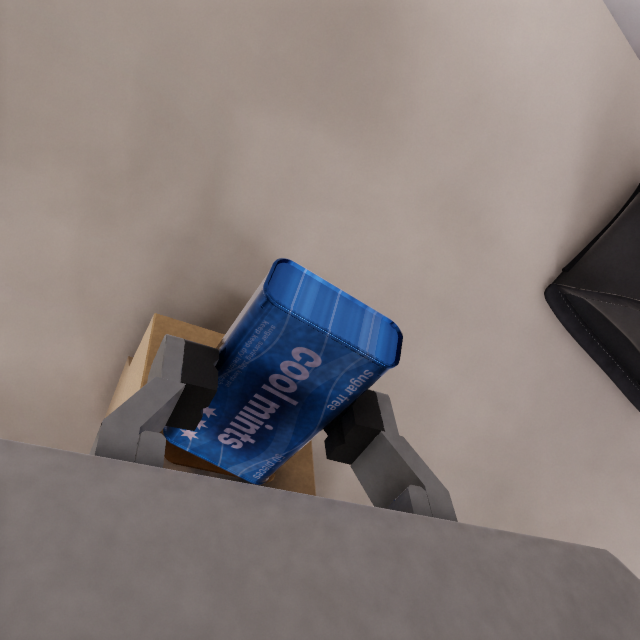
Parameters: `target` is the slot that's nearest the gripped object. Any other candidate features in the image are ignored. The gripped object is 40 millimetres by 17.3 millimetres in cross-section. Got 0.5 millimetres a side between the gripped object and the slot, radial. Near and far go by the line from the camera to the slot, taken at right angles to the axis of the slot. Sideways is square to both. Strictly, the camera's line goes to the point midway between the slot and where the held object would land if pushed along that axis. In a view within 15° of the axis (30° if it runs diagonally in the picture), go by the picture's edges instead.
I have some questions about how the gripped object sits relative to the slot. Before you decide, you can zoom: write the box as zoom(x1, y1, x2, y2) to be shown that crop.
zoom(50, 190, 430, 570)
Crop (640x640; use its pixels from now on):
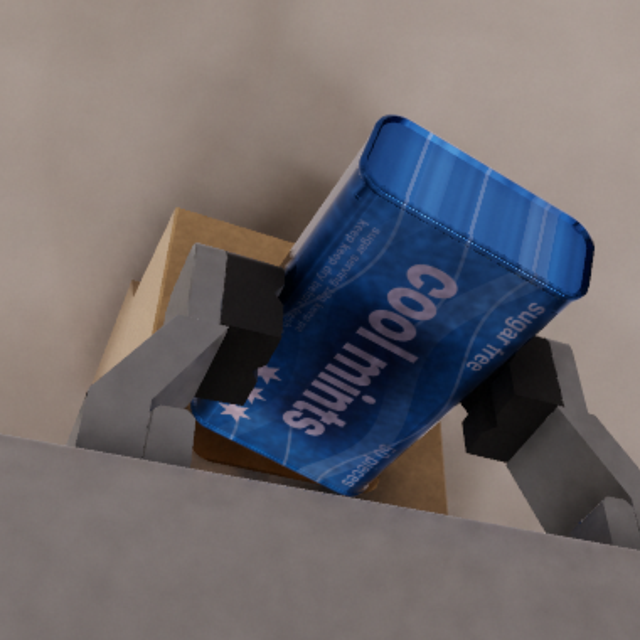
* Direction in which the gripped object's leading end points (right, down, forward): [-0.50, 0.57, 0.65]
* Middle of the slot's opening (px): (289, 438)
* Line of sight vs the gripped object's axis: 33.5°
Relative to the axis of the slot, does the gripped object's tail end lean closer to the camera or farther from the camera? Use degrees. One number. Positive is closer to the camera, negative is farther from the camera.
5.7
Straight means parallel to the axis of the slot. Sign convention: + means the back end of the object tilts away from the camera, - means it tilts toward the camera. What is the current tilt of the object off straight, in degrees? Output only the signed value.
-5.7
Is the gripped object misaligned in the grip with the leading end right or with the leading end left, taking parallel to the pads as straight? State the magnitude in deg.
2.2° left
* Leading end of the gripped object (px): (287, 427)
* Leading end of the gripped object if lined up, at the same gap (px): (293, 432)
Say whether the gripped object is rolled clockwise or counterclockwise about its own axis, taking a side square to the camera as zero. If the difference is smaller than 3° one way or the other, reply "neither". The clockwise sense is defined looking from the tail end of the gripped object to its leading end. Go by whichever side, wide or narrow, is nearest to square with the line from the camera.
Counterclockwise
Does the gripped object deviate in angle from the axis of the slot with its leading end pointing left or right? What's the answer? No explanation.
Left
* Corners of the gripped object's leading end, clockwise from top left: (215, 349), (382, 435), (360, 506), (181, 417)
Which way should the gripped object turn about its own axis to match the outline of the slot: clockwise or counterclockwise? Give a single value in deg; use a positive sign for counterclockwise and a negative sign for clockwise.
14.9
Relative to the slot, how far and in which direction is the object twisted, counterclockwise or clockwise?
It's twisted 14.9° clockwise.
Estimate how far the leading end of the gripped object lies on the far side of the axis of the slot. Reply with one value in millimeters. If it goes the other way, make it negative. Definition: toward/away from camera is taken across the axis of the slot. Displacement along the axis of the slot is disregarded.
0
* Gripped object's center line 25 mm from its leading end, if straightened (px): (337, 356)
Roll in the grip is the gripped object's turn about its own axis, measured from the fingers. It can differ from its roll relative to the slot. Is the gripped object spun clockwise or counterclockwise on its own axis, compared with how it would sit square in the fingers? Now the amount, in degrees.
15.4° clockwise
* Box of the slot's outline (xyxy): [185, 378, 380, 497]
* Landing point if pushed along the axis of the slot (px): (282, 433)
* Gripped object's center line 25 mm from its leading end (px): (338, 369)
